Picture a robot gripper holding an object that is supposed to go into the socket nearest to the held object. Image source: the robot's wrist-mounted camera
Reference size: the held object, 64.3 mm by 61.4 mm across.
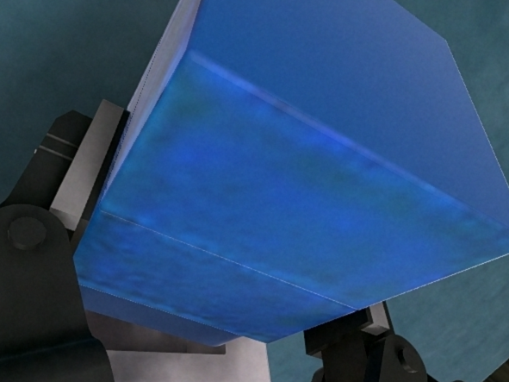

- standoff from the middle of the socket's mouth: 19 mm
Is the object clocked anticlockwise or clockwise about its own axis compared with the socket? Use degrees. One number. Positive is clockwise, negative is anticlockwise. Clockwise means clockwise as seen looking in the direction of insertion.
11
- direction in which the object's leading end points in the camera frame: [-0.48, 0.46, 0.74]
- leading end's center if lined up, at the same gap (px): (165, 251)
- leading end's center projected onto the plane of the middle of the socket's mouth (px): (149, 268)
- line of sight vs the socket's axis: 29°
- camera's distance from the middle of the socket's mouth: 15.6 cm
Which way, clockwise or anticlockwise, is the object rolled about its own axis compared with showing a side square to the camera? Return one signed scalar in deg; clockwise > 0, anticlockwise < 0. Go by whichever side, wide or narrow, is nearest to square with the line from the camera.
-28
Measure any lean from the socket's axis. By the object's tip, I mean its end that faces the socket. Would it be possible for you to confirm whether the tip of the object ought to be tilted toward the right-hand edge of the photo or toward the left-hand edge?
It ought to be tilted toward the right-hand edge.
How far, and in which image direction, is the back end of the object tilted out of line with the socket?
2° to the right
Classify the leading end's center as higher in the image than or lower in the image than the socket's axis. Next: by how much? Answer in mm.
higher, 1 mm
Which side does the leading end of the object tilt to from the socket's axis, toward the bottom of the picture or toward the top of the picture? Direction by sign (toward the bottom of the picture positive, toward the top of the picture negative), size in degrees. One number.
-1
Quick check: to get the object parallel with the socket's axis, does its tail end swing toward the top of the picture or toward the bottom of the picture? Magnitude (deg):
up, 1°
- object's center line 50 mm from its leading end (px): (239, 174)
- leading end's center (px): (166, 248)
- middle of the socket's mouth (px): (148, 271)
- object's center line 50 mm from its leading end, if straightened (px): (234, 169)
